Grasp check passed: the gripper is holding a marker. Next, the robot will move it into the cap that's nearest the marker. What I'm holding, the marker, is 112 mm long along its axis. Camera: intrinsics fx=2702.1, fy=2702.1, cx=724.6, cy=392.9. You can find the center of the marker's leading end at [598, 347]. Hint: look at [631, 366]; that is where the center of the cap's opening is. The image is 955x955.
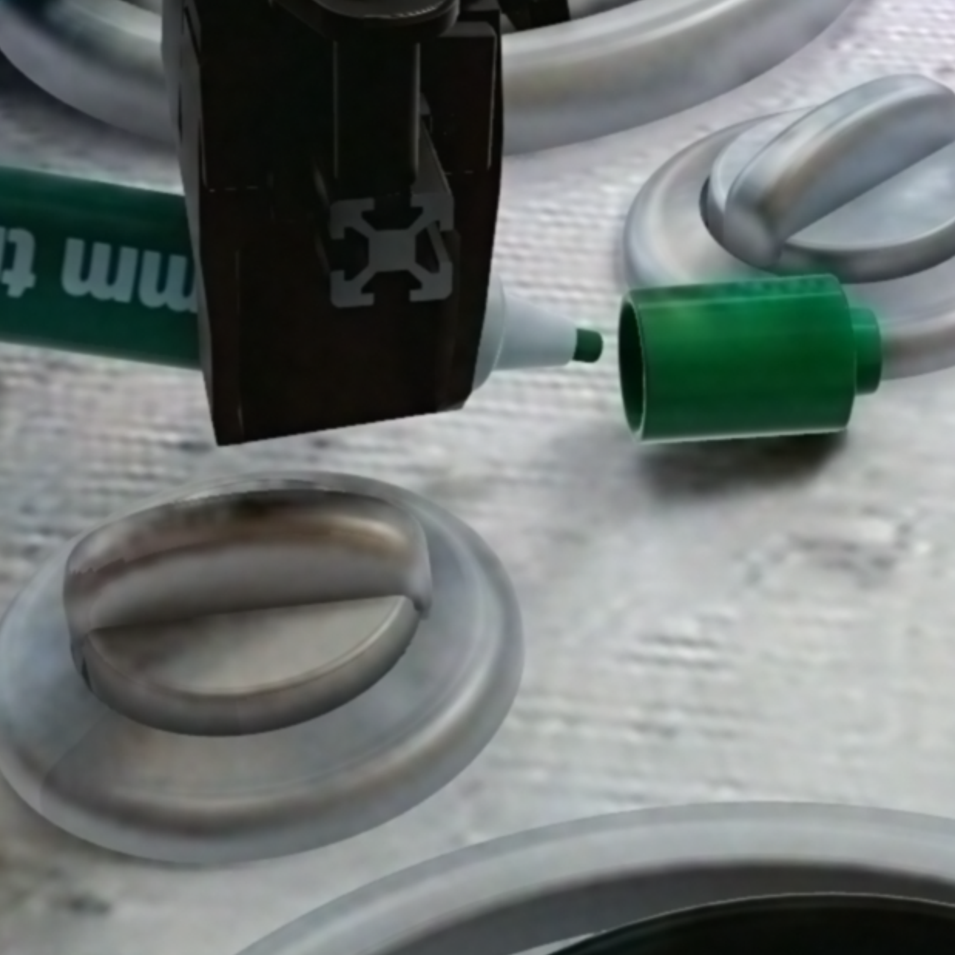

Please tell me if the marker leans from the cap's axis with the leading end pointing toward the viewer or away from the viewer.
Away
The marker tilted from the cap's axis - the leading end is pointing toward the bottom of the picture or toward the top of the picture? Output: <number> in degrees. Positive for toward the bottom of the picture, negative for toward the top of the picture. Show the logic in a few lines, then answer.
Leading end at [598, 347]
50 mm back along its center line: [146, 276]
If it were straight, that would be at [131, 378]
The difference has a component of 98.5 px toward the top of the picture
At about 9.67 px/mm, that's 98.5 / 9.67 = 10.2 mm
Its rear end leans asin(10.2 / 50) = 12° that way, so its leading end points toward the bottom of the picture
Final answer: 12
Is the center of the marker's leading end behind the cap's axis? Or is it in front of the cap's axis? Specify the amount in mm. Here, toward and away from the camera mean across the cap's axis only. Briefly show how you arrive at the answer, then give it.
Leading end at [598, 347], cap at [631, 366]
Gap along the axis ≈ 3.2 mm
Pushed straight in, it lands at [627, 346]
Its miss has a component of 1.8 px away from the viewer
Scale that way ≈ 1.59 px/mm
Offset = 1.8 / 1.59 = 1.1 mm
Final answer: 1.1 mm behind
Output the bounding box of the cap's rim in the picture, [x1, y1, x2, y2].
[619, 303, 643, 430]
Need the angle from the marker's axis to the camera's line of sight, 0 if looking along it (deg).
68
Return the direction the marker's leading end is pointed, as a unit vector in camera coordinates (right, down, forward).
[0.90, 0.14, 0.42]
